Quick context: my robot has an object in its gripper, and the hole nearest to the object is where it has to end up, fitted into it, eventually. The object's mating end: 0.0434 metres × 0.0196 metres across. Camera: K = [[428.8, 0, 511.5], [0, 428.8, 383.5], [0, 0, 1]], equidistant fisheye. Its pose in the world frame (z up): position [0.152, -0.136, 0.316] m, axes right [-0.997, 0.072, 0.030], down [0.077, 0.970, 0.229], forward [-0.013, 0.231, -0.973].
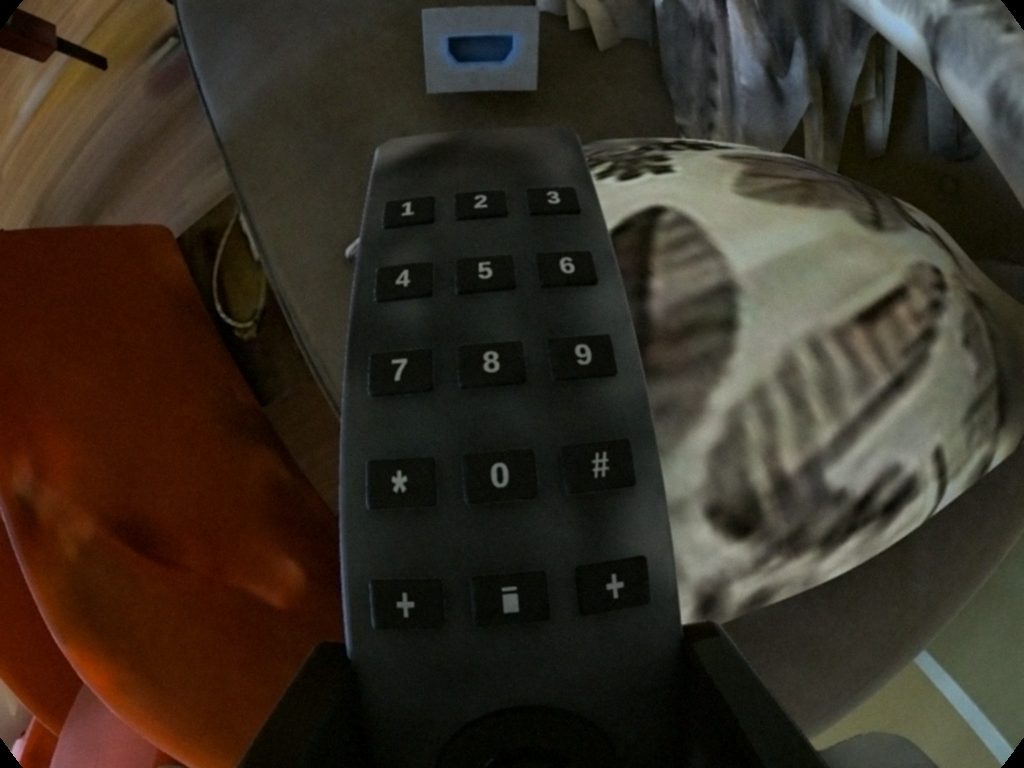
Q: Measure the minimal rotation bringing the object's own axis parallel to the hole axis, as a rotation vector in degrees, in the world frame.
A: [18, 1, -1]
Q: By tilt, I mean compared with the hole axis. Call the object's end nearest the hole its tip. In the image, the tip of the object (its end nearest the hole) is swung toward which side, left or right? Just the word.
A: left
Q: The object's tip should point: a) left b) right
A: b
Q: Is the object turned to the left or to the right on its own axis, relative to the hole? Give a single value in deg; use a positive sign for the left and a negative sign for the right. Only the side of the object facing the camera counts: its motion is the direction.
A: 1
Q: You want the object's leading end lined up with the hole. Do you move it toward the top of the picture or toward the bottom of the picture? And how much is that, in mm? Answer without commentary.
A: up, 6 mm
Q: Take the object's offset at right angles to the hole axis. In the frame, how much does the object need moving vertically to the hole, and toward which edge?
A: 6 mm, toward the top edge
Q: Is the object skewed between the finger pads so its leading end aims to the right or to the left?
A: left
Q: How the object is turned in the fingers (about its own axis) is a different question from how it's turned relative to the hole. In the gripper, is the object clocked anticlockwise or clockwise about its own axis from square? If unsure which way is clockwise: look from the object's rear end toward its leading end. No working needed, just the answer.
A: clockwise
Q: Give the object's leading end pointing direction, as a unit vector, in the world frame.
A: [0.02, -0.82, -0.58]
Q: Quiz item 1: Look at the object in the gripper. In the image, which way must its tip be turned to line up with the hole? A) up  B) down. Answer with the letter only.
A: B
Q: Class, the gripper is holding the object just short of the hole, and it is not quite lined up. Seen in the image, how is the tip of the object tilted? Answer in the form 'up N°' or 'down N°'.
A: up 18°
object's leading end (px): (478, 164)
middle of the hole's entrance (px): (480, 50)
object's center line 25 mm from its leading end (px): (484, 244)
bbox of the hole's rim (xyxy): [446, 35, 514, 65]
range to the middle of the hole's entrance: 31.8 cm
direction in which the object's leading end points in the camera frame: [-0.09, -0.92, 0.37]
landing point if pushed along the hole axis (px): (480, 58)
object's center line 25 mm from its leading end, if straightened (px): (478, 212)
